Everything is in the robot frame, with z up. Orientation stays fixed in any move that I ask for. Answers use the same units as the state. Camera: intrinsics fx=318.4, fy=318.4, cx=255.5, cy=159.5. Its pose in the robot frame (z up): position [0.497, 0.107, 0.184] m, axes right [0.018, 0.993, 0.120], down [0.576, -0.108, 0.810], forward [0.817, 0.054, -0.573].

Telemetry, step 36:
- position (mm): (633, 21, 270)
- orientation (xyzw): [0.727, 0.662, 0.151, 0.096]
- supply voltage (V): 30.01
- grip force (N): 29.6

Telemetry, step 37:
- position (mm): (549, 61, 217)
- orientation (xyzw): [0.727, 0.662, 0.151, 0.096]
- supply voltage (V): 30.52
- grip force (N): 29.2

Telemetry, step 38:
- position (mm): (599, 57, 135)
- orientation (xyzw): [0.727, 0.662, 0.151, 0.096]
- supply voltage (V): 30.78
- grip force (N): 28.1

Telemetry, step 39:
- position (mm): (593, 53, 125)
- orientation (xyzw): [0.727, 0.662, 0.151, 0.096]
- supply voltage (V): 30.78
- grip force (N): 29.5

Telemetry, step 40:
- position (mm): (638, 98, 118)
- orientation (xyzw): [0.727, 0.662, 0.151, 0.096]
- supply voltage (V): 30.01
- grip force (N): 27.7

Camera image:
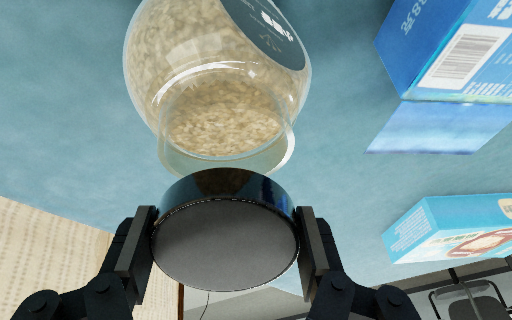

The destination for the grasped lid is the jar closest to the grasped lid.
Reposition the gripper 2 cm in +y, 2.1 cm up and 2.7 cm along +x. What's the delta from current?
(27, 20, 21)

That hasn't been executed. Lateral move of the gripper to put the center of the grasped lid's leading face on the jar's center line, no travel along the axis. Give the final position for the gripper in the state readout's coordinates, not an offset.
(610, 102, 118)

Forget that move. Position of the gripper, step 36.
(633, 21, 270)
